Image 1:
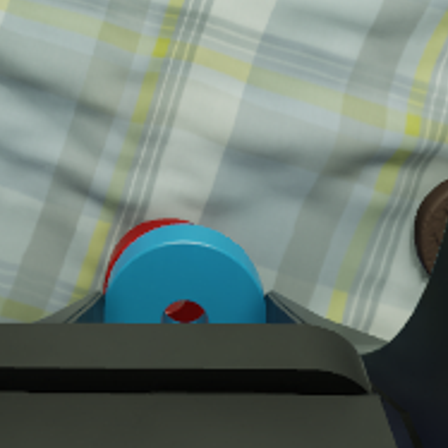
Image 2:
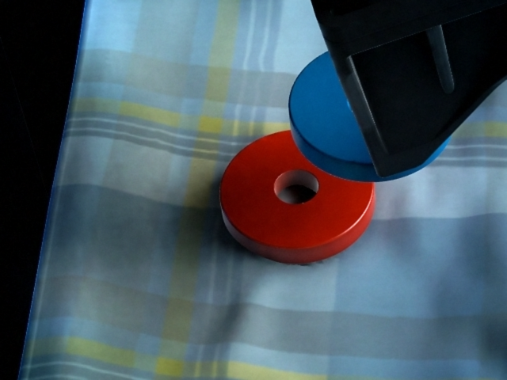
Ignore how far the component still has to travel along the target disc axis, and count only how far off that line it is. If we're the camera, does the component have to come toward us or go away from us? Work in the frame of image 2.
away from us
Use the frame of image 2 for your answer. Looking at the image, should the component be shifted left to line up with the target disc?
Yes
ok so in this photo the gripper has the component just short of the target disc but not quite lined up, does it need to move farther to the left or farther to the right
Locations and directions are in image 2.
farther to the left
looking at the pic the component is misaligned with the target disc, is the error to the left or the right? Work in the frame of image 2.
to the right
